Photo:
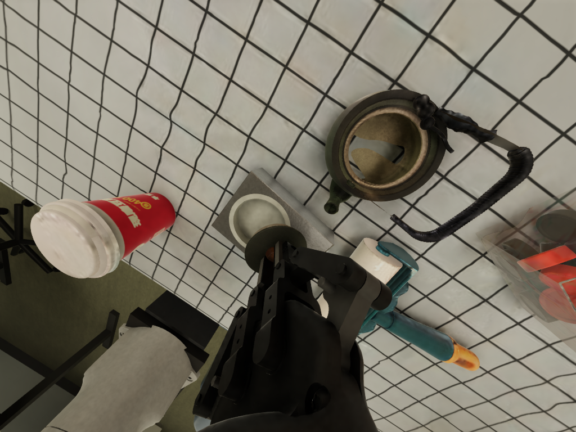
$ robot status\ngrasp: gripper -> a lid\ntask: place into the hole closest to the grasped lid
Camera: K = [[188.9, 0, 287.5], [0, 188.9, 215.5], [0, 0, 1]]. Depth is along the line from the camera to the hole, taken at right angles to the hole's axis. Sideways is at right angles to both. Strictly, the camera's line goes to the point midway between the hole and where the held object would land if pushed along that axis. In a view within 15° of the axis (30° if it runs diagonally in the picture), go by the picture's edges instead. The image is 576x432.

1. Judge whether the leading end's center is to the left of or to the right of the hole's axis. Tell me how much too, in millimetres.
Right, 25.9 mm
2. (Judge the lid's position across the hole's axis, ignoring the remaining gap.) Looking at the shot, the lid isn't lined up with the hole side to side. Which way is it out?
Right
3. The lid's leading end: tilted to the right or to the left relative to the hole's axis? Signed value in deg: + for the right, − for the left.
-26.2
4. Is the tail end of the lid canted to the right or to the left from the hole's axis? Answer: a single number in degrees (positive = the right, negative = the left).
26.2
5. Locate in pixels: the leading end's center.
[274, 244]
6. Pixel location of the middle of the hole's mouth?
[258, 225]
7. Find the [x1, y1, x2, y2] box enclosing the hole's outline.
[233, 198, 285, 249]
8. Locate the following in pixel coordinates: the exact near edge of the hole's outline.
[273, 204]
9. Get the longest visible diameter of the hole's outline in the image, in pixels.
55 px
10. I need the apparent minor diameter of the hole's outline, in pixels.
48 px
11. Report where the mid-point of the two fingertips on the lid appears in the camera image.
[278, 259]
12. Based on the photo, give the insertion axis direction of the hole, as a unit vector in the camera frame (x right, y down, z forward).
[0.21, -0.34, 0.92]
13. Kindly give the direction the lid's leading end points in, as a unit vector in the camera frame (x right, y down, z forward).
[-0.22, -0.50, 0.84]
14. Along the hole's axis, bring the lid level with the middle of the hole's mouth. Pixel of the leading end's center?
[279, 236]
